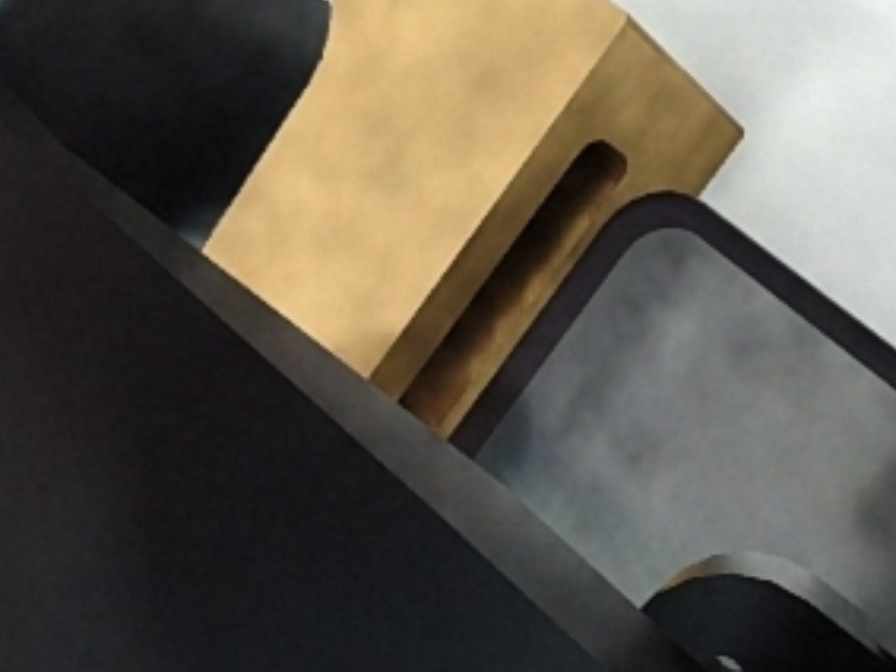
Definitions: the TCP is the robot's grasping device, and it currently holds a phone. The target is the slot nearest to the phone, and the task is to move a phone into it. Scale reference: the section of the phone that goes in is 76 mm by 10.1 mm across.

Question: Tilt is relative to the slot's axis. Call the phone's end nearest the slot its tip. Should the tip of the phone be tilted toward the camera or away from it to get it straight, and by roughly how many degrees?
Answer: Toward the camera, 9°

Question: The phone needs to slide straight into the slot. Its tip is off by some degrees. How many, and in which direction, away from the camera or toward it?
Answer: 9 degrees, away from the camera.

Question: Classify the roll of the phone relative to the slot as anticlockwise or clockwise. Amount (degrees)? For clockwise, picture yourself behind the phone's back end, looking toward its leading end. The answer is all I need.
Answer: 0 deg
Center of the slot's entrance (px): (447, 376)
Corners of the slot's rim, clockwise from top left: (593, 132), (634, 162), (318, 590), (258, 591)
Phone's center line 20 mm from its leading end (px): (590, 468)
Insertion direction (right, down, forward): [-0.71, -0.62, 0.34]
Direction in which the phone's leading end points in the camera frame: [-0.65, -0.59, 0.47]
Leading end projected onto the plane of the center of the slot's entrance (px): (465, 353)
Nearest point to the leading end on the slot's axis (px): (482, 408)
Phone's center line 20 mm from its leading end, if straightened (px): (599, 471)
